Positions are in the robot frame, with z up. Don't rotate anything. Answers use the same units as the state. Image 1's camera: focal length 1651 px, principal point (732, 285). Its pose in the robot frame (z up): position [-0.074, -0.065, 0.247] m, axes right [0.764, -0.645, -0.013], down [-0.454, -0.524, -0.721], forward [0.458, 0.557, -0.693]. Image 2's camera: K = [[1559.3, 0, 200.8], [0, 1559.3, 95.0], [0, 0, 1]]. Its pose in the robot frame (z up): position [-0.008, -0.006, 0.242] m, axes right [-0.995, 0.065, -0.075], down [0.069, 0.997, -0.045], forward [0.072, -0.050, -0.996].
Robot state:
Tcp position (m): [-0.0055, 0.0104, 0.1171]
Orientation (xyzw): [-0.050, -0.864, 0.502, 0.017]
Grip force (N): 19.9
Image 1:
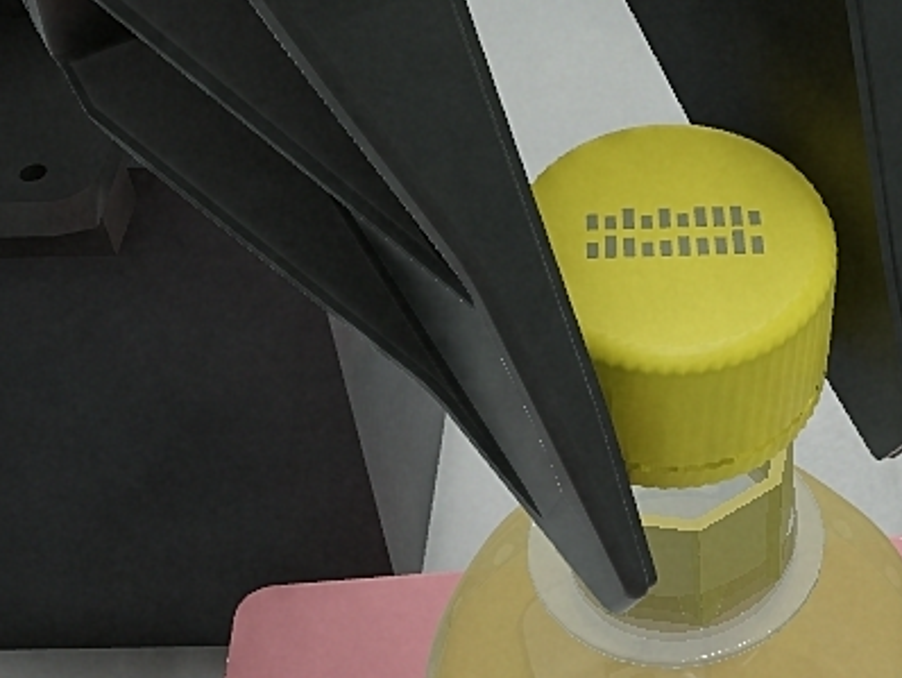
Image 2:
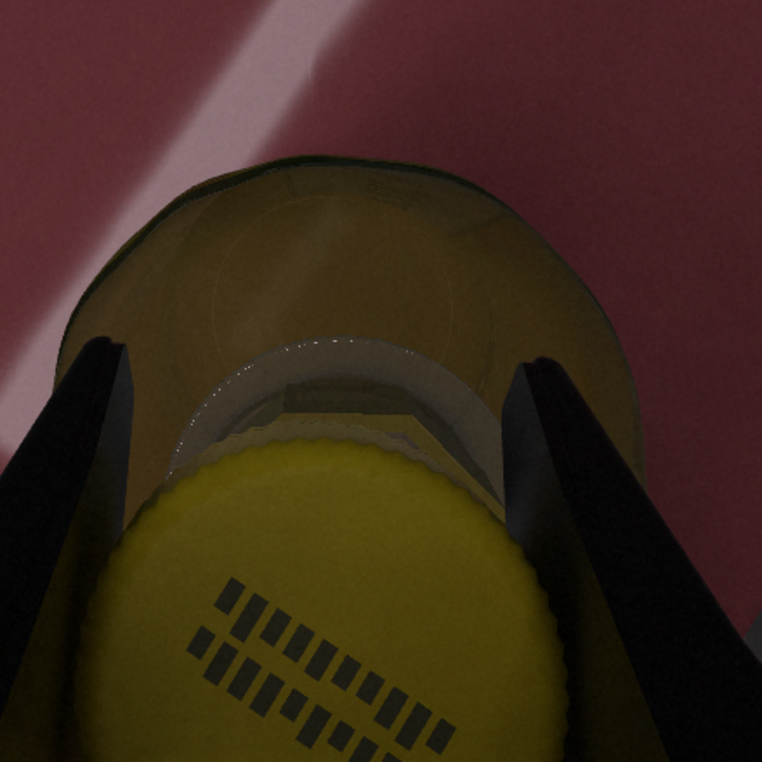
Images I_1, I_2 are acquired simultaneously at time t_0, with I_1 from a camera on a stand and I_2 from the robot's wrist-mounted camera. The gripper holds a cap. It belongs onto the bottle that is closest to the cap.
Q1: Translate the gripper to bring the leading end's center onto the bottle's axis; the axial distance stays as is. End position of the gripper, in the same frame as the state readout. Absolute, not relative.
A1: [-0.0083, 0.0074, 0.1171]
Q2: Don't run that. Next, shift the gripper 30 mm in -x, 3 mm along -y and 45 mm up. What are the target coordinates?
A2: [-0.0355, 0.0074, 0.1621]
